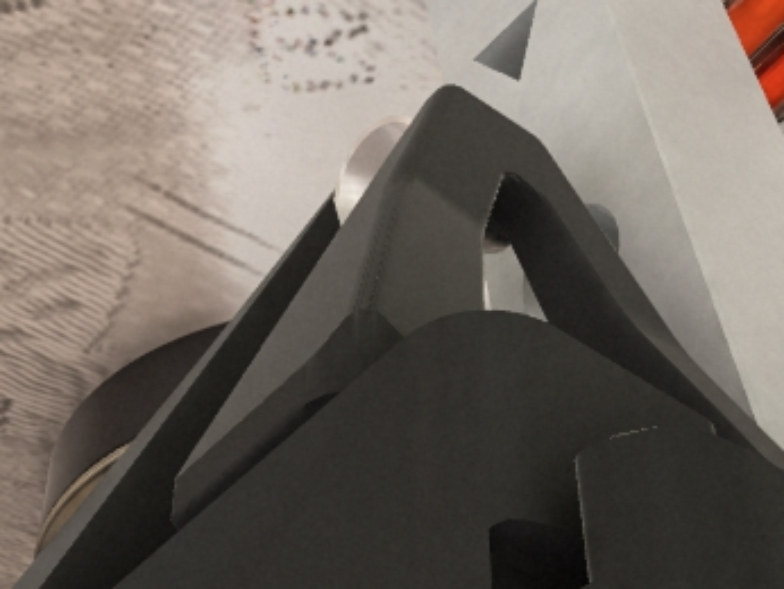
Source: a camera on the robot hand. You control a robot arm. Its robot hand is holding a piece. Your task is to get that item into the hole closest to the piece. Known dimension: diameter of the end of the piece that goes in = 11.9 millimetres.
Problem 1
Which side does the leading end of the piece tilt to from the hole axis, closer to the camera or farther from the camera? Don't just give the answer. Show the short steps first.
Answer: If it were straight, the piece would be seen about 56° from end-on
It's seen about 47° from end-on
Its back end leans 56 - 47 = 9° closer to the camera, so its leading end points farther from the camera
So: farther
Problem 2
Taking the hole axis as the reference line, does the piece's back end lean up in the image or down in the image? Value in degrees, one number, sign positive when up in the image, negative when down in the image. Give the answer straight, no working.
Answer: -6
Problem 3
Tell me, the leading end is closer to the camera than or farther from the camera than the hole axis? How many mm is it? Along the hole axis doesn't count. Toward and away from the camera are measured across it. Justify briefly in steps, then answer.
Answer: Leading end at [501, 230], hole at [569, 264]
Gap along the axis ≈ 12.0 mm
Pushed straight in, it lands at [575, 270]
Its miss has a component of 7.9 px closer to the camera
Scale that way ≈ 5.16 px/mm
Offset = 7.9 / 5.16 = 1.5 mm
So: 1.5 mm closer
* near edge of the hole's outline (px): [607, 285]
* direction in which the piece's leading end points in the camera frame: [0.73, 0.30, 0.61]
